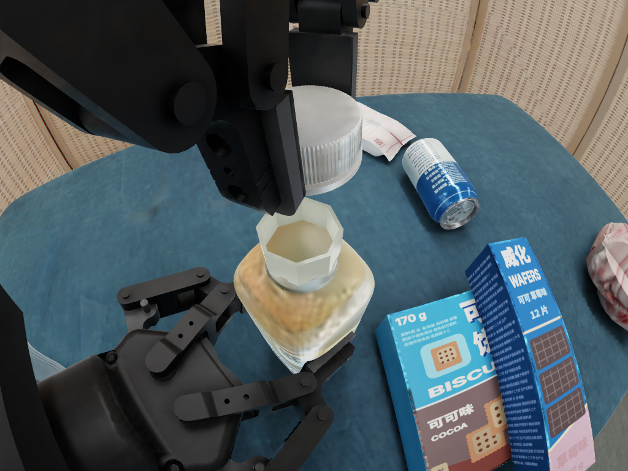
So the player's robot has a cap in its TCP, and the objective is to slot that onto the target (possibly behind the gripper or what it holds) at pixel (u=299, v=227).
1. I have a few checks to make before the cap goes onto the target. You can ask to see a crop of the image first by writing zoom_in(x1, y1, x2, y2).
zoom_in(140, 100, 410, 370)
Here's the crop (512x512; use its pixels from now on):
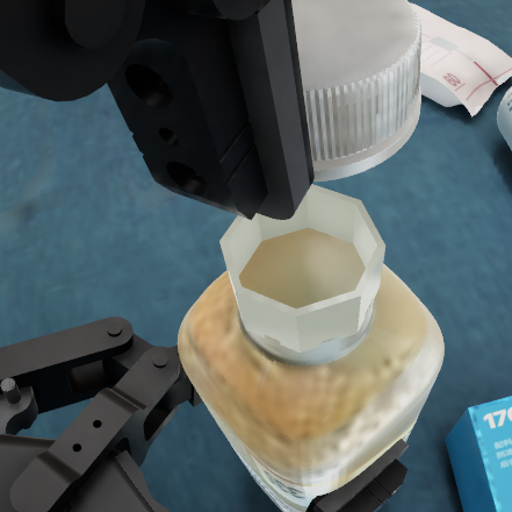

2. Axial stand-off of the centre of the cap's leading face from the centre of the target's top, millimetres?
20.2 mm

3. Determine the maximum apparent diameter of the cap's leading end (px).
206

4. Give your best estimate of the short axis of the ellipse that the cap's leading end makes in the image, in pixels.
136

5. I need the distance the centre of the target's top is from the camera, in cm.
9.8 cm

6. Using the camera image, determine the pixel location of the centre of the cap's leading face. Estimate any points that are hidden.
(316, 103)

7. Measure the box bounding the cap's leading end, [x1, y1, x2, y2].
[215, 44, 419, 183]

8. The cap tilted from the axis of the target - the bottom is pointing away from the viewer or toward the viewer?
Away

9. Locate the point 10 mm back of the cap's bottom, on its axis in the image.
(312, 59)

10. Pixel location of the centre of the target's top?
(301, 242)

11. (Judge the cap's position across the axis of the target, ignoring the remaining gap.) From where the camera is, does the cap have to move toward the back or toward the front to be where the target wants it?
front

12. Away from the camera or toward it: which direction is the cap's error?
Away from the camera.

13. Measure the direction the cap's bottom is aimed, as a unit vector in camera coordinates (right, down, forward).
[0.06, 0.52, 0.85]

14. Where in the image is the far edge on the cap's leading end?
(312, 45)

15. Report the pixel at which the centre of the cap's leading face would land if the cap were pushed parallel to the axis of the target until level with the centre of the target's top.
(318, 182)
